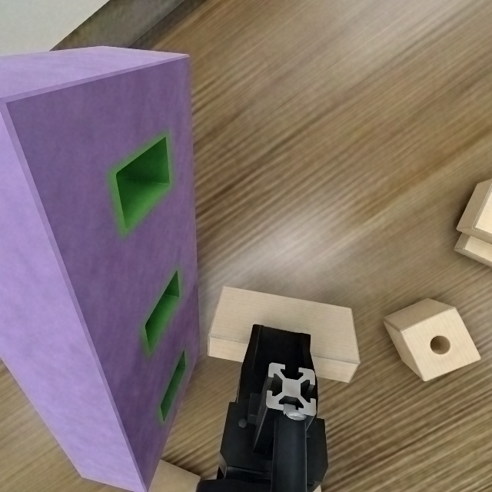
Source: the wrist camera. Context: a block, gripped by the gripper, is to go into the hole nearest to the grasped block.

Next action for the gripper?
Swing the block's back end 4 deg closer to the camera, pivoting on its leading end. Move the block 1.91 cm closer to the camera. Then guide it straight in.
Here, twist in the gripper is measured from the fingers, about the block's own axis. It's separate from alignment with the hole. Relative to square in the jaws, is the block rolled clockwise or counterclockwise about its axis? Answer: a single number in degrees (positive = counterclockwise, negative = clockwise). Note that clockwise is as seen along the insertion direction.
-2
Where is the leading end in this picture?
(214, 319)
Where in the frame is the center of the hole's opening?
(164, 309)
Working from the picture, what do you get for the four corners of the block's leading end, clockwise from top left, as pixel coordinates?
(222, 285), (220, 306), (206, 356), (207, 335)
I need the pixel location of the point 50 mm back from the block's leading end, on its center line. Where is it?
(325, 339)
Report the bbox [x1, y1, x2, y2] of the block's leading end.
[206, 285, 222, 356]
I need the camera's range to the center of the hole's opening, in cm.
13.0 cm
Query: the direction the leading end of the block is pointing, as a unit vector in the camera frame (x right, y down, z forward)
[-0.98, -0.17, 0.05]
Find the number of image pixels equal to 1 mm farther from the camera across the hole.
0.8
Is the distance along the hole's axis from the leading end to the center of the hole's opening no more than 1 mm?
no
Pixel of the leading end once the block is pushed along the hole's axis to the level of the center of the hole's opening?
(178, 311)
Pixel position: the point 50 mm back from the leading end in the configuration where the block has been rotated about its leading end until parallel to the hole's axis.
(327, 341)
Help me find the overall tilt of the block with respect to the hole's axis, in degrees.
4 deg
